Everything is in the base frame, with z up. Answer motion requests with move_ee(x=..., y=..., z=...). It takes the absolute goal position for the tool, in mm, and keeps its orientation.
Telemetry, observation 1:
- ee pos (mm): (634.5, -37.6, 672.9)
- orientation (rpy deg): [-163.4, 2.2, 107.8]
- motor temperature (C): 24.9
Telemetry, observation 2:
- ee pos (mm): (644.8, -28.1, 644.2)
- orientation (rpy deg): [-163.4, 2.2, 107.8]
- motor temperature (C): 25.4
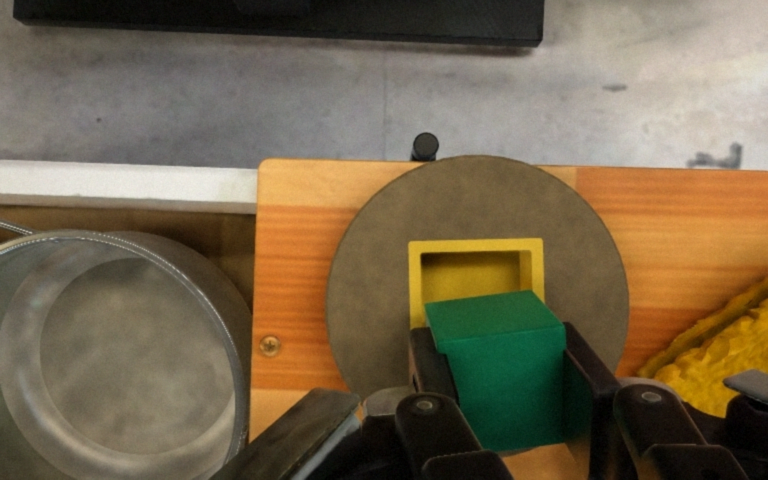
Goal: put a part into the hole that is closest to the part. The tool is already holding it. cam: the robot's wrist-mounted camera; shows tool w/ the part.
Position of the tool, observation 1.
(634.5, -37.6, 672.9)

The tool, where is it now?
(644.8, -28.1, 644.2)

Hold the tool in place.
move_ee(x=644.8, y=-28.1, z=644.2)

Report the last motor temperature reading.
25.4 C
